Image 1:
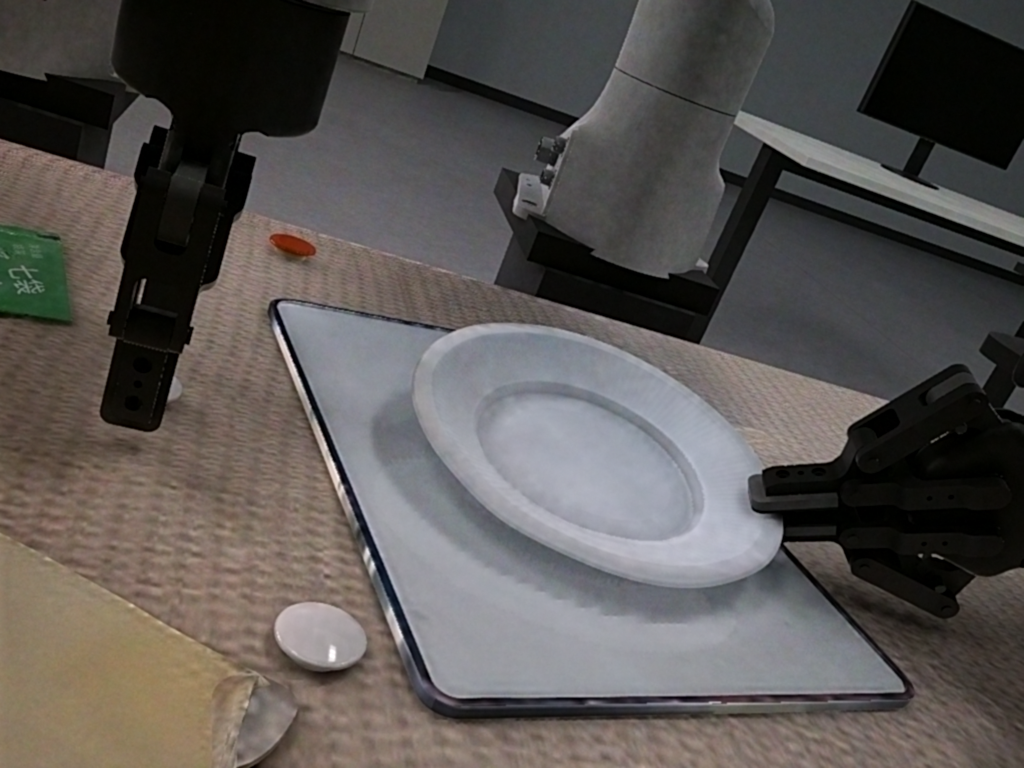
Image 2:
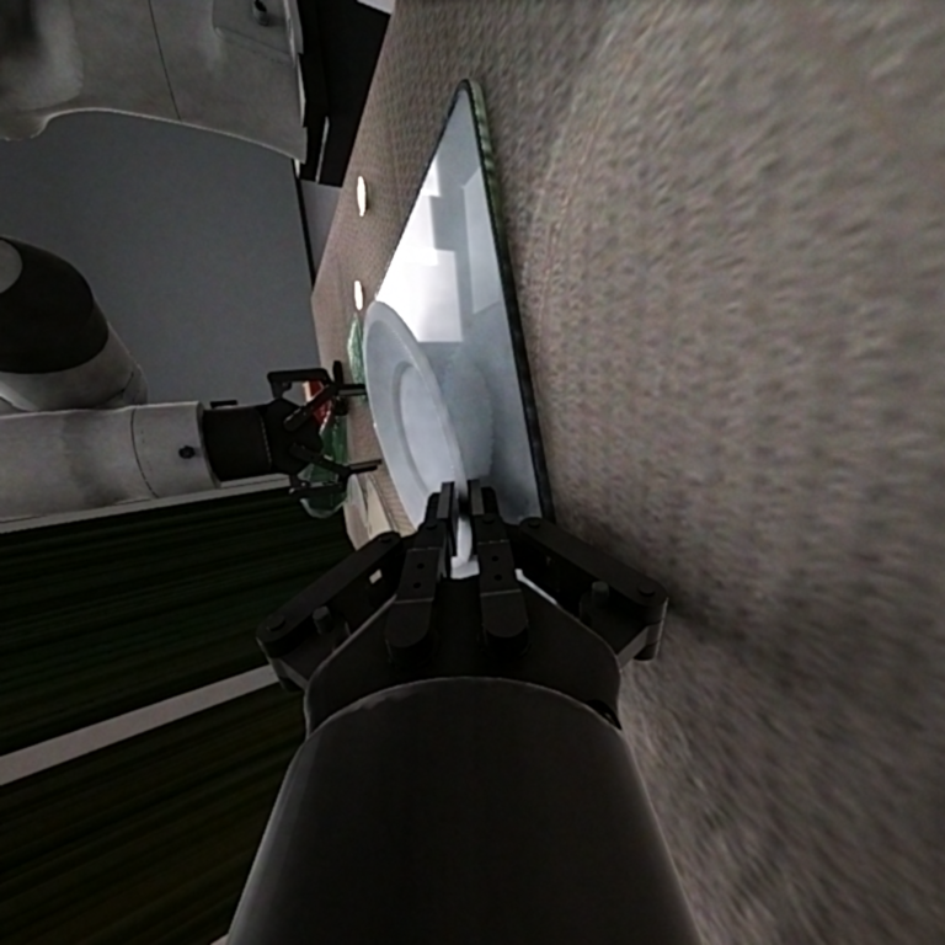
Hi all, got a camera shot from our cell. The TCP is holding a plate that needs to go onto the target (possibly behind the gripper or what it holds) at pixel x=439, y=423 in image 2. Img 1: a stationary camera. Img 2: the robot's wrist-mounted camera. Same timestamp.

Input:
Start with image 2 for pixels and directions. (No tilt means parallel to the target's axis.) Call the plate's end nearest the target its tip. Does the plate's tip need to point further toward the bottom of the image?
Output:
Yes
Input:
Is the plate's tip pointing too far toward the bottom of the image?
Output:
No
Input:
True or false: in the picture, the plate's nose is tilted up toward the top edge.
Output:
True
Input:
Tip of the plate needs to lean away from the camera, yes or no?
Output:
Yes
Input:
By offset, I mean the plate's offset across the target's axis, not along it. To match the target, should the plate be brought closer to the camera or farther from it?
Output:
Farther
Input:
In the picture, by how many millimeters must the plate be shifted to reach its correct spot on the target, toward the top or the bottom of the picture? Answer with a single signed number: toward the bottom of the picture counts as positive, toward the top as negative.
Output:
-11.7 mm
